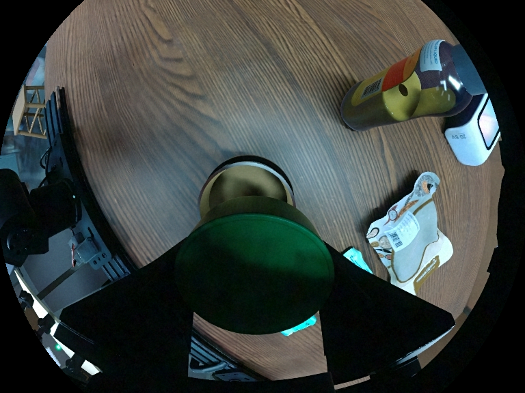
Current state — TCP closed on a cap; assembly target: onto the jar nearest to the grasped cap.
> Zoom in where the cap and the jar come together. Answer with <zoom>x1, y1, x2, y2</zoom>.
<zoom>150, 130, 400, 380</zoom>
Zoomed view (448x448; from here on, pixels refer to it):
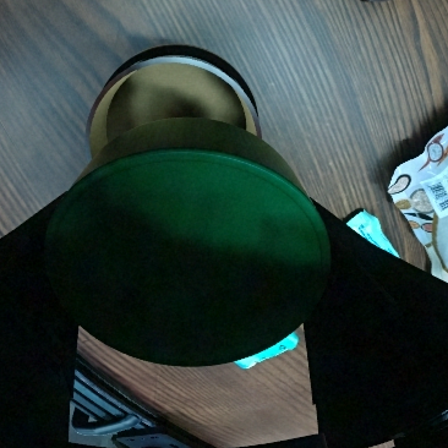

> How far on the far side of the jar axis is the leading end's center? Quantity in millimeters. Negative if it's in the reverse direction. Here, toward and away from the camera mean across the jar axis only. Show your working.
Leading end at (188, 233), jar at (172, 149)
Gap along the axis ≈ 21.9 mm
Pushed straight on, it lands at (189, 199)
Its miss has a component of 48.9 px farther from the camera
Scale that way ≈ 2.76 px/mm
Offset = 48.9 / 2.76 = 17.7 mm
So: +17.7

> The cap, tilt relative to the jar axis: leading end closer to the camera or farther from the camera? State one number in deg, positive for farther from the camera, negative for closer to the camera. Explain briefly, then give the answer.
Leading end at (188, 233)
20 mm back along its center line: (186, 280)
If it were straight, that would be at (188, 279)
The difference has a component of 0.8 px farther from the camera
At about 3.16 px/mm, that's 0.8 / 3.16 = 0.3 mm
Its back end leans asin(0.3 / 20) = 1° that way, so its leading end points closer to the camera
So: -1

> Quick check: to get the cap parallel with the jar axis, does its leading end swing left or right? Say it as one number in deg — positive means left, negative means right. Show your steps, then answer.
Leading end at (188, 233)
20 mm back along its center line: (186, 280)
If it were straight, that would be at (188, 279)
The difference has a component of 1.5 px left
At about 4.35 px/mm, that's 1.5 / 4.35 = 0.3 mm
Its back end leans asin(0.3 / 20) = 1° that way, so its leading end points right
So: +1
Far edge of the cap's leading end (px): (180, 313)
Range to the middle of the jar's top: 10.7 cm
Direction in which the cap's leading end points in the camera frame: [-0.01, -0.23, 0.97]
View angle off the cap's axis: 34°
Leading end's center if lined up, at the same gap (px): (167, 174)
